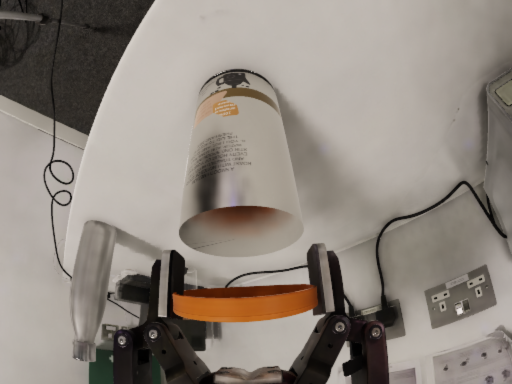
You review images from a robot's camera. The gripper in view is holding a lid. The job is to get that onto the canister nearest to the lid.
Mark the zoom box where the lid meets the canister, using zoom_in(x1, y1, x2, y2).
zoom_in(150, 130, 370, 350)
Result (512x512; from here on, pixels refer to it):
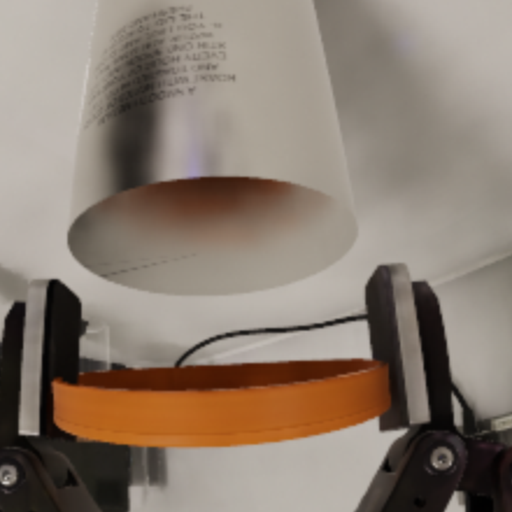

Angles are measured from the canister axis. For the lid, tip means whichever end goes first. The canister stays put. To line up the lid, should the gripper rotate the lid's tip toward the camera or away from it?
Rotate the tip 14.9° away from the camera.

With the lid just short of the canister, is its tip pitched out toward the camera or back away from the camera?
Out toward the camera
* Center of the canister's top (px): [213, 250]
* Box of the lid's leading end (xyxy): [52, 358, 387, 391]
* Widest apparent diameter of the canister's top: 291 px
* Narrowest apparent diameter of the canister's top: 119 px
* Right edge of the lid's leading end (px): [381, 359]
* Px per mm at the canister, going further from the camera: 1.6
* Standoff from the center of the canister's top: 31.1 mm
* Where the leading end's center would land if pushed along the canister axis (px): [214, 251]
